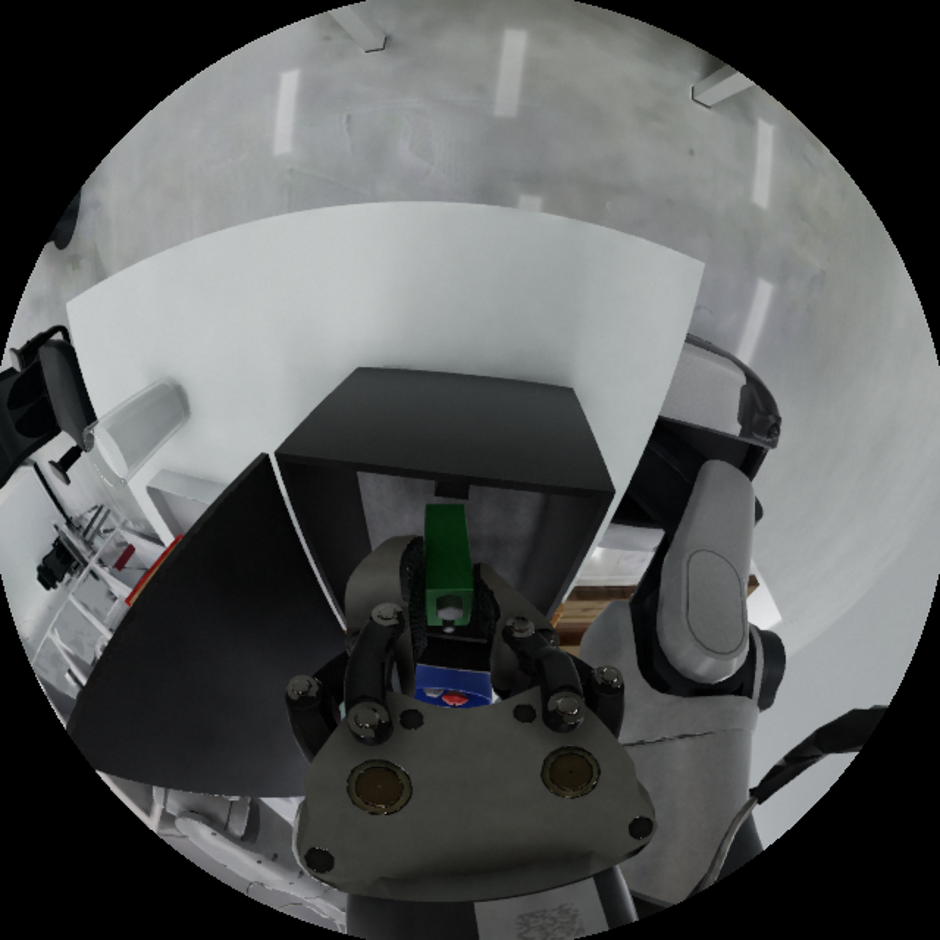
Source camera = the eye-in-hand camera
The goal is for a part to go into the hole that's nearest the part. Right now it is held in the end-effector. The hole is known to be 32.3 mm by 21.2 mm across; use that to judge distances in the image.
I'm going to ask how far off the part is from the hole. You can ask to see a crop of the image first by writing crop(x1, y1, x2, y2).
crop(310, 450, 600, 740)
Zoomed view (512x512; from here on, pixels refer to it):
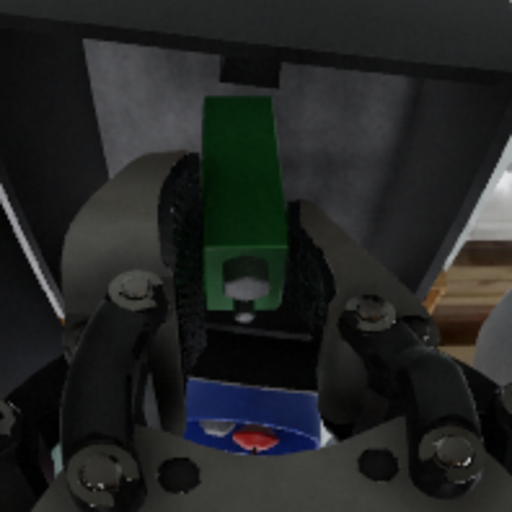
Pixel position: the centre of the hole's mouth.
[250, 50]
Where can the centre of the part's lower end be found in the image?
[236, 132]
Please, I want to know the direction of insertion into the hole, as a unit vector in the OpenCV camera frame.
[0.09, -0.60, 0.79]
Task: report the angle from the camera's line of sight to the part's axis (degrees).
45°
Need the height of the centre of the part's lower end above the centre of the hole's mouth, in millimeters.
36 mm
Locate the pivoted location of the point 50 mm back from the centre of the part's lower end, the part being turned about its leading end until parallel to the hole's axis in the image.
[206, 284]
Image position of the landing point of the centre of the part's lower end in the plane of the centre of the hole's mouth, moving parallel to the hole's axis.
[252, 54]
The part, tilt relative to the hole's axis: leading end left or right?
left
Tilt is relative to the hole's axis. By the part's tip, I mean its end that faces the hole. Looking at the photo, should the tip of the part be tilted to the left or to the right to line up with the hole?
To the right.
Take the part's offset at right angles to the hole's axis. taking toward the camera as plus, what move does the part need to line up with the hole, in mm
+2 mm
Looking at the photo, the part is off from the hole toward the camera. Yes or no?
No
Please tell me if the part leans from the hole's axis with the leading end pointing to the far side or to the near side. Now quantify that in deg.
far side, 3°
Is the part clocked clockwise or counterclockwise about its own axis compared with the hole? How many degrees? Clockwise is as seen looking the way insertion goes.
0°
